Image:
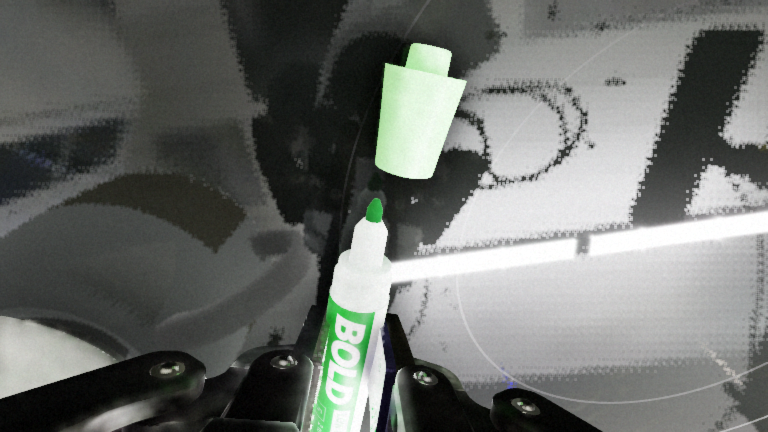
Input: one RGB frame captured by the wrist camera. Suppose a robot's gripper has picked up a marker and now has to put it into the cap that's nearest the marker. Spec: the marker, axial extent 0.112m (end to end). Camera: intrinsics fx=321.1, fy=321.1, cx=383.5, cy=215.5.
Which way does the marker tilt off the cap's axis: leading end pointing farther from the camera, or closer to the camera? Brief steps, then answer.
Leading end at (377, 198)
50 mm back along its center line: (350, 344)
If it were straight, that would be at (349, 335)
The difference has a component of 8.2 px closer to the camera
At about 2.42 px/mm, that's 8.2 / 2.42 = 3.4 mm
Its tail end leans asin(3.4 / 50) = 4° that way, so its leading end points farther from the camera
=> Farther
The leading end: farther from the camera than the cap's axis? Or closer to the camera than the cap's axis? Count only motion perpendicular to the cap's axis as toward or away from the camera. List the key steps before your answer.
Leading end at (377, 198), cap at (403, 168)
Gap along the axis ≈ 9.1 mm
Pushed straight in, it lands at (383, 166)
Its miss has a component of 2.3 px closer to the camera
Scale that way ≈ 1.11 px/mm
Offset = 2.3 / 1.11 = 2.1 mm
=> Closer
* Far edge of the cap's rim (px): (404, 161)
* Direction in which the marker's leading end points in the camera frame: [0.18, -0.91, -0.36]
